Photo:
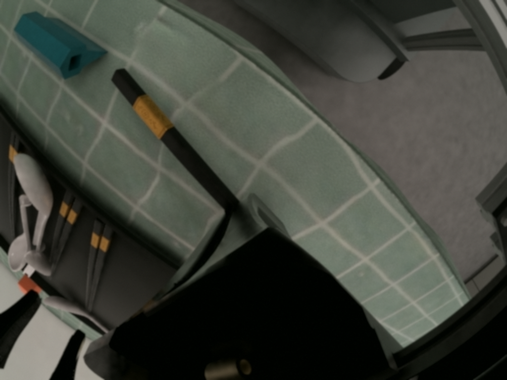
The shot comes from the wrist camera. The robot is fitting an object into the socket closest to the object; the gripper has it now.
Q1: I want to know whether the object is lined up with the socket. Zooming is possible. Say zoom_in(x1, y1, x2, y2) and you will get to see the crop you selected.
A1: zoom_in(40, 0, 170, 130)
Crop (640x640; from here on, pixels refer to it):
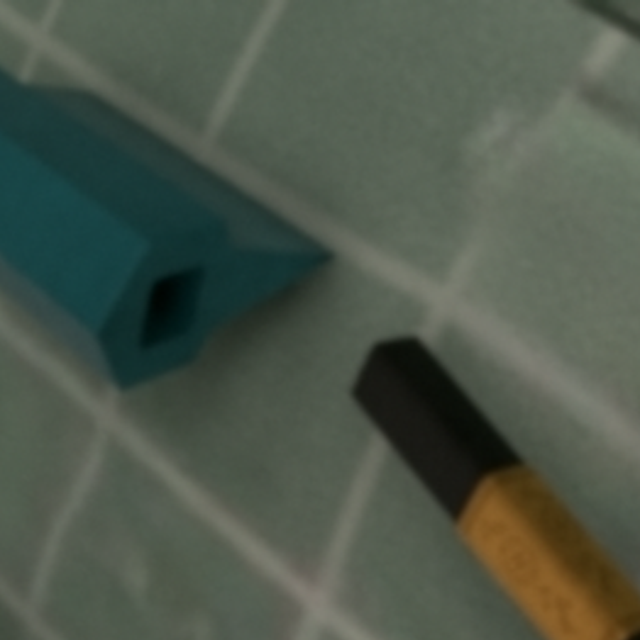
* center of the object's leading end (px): x=380, y=361
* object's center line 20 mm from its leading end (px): x=507, y=513
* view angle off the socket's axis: 49 degrees
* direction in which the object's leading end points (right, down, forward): [-0.65, -0.74, -0.18]
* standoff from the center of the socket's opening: 29 mm
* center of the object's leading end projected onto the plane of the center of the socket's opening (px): x=191, y=226
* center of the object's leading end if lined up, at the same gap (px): x=353, y=444
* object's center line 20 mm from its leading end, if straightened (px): x=542, y=479
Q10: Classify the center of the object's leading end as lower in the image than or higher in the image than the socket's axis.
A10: higher
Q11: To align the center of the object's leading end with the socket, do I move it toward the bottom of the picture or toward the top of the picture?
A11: down
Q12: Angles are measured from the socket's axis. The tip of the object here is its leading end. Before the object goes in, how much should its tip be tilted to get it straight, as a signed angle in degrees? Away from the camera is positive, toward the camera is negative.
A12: -2°
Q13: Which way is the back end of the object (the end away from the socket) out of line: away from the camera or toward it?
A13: Toward it
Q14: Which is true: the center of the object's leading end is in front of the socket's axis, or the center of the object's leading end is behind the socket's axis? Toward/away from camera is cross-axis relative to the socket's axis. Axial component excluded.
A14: in front
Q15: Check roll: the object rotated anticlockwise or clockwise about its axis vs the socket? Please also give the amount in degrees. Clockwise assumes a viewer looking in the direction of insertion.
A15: 2 degrees clockwise
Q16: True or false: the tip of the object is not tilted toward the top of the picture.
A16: False
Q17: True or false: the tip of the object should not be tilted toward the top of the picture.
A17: True
